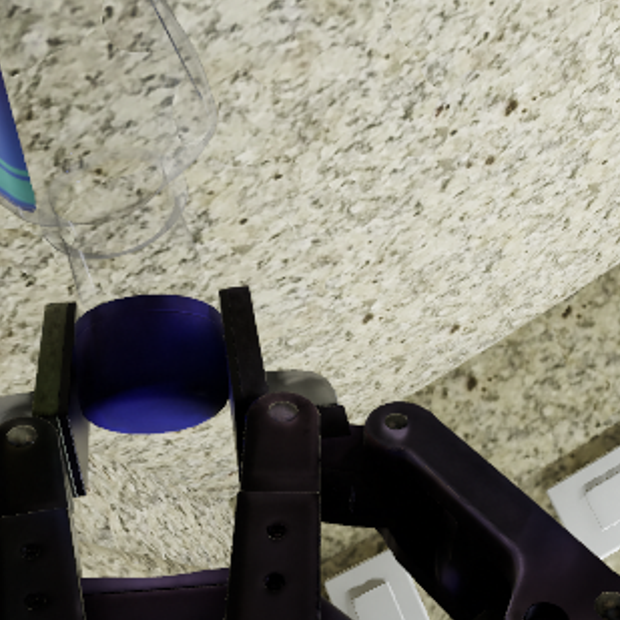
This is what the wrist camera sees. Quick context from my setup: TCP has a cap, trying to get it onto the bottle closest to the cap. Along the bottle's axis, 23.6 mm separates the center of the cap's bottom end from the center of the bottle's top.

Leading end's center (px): (147, 326)
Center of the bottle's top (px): (116, 214)
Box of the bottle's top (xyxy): [47, 162, 183, 260]
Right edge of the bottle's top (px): (184, 190)
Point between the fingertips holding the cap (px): (150, 331)
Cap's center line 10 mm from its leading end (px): (151, 372)
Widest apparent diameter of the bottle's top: 141 px
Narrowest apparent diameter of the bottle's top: 91 px
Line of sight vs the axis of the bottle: 50°
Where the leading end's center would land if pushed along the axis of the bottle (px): (117, 241)
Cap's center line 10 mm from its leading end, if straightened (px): (161, 366)

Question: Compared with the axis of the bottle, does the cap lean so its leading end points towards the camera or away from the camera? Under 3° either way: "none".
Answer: Towards

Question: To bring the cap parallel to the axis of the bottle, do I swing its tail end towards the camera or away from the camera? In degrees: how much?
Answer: 8° towards

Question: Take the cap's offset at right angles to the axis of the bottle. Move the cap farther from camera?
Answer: No

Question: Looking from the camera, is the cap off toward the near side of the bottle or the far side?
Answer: Far side
